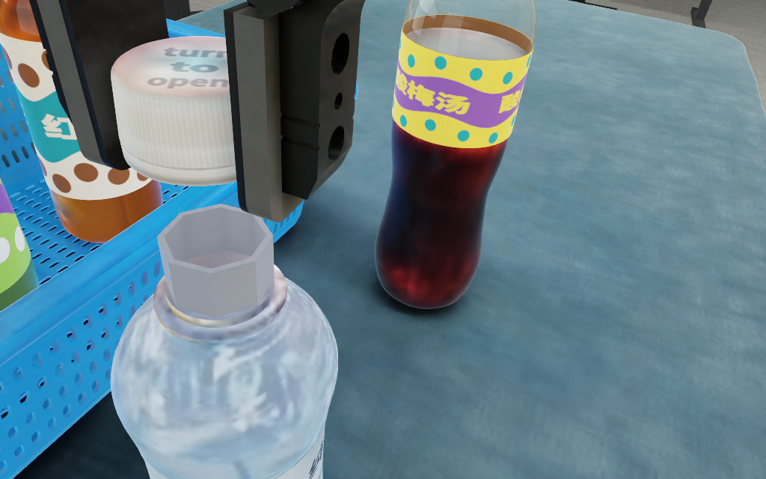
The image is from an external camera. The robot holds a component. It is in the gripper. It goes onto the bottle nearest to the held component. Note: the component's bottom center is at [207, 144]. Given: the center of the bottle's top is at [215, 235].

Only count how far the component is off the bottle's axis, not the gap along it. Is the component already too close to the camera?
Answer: Yes
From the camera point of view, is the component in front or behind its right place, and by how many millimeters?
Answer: In front, 2.7 mm
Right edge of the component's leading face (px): [285, 138]
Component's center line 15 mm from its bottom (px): [197, 71]
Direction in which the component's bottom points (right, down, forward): [-0.08, 0.78, 0.62]
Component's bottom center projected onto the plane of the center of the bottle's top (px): [218, 242]
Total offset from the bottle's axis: 2.7 mm
